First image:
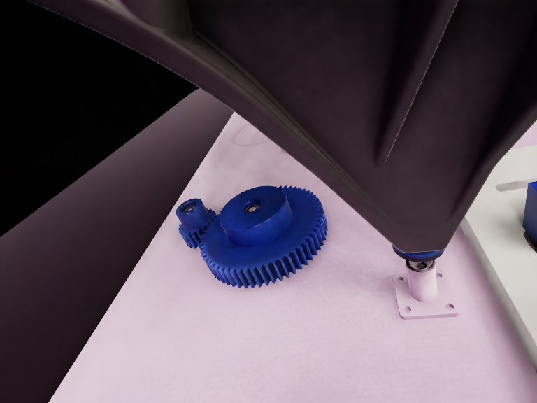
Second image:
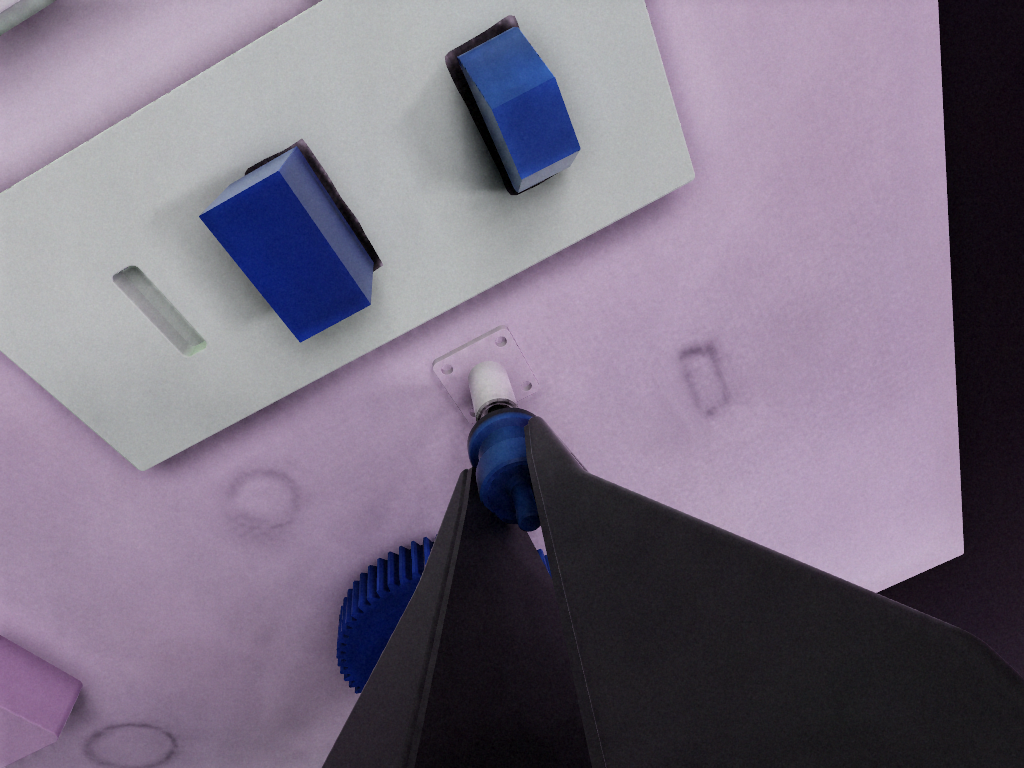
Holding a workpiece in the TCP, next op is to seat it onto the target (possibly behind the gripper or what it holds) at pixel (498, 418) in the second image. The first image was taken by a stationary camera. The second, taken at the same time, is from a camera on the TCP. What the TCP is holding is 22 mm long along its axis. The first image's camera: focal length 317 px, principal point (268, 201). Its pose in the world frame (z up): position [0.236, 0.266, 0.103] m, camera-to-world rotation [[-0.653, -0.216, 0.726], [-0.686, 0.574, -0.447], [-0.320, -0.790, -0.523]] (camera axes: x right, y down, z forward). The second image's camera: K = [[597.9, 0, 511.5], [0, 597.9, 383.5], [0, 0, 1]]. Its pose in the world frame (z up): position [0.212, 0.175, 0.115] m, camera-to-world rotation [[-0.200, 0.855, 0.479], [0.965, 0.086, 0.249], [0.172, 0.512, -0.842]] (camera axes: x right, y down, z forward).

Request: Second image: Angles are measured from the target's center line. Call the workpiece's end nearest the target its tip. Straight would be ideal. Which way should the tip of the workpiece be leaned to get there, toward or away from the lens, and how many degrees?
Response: Toward the lens, 3.0°
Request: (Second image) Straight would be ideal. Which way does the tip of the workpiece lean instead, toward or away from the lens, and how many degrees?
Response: Away from the lens, 3.0°
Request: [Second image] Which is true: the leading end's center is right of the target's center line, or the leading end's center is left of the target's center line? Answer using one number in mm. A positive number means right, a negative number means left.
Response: 0.4
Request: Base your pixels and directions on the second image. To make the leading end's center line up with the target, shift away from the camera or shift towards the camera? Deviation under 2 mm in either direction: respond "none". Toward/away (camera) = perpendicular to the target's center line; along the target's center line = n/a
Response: none
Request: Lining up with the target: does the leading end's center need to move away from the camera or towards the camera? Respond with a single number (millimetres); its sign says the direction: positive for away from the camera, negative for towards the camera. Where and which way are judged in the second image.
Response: -0.2
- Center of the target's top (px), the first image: (420, 260)
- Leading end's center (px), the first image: (417, 245)
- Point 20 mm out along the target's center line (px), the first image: (415, 210)
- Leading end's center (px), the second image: (506, 440)
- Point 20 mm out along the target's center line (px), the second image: (517, 488)
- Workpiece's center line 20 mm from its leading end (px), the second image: (528, 514)
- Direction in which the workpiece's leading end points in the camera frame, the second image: [-0.16, -0.47, 0.87]
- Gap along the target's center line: 7.0 mm
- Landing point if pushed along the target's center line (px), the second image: (500, 418)
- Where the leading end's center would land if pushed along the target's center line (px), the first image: (419, 261)
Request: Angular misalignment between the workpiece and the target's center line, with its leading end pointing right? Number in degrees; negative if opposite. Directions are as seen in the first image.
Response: -3.0
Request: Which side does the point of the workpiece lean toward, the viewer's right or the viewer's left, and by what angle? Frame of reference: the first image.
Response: The viewer's left, 3.0°
